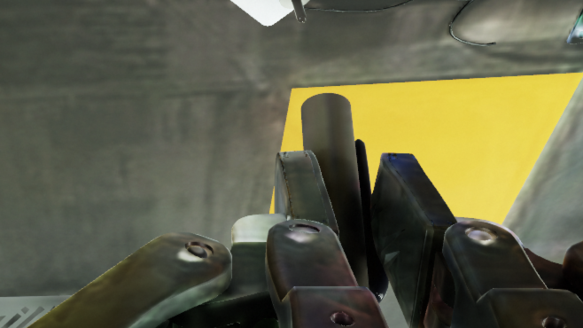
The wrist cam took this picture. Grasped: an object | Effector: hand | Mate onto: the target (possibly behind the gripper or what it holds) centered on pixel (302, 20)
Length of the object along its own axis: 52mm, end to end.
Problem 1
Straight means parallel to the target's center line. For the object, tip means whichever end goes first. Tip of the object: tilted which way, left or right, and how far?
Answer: 10° to the right
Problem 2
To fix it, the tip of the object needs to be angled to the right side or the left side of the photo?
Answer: It needs to be angled to the left side.
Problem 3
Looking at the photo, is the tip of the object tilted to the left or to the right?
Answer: To the right.
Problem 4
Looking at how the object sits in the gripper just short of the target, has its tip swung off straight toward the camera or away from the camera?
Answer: Its tip has swung 7° toward the camera.
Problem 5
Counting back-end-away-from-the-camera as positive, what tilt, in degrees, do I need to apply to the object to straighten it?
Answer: -7 degrees
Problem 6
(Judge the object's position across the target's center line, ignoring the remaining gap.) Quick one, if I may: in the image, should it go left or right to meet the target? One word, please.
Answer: right
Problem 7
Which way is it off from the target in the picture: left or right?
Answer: Left
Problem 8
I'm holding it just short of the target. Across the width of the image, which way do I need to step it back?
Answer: To the right.
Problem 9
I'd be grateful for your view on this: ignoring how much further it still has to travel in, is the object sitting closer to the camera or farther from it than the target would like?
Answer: farther
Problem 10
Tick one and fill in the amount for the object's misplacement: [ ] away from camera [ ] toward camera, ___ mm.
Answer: Away from camera, 3.8 mm
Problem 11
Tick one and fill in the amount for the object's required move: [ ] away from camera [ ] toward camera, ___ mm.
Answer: Toward camera, 3.8 mm
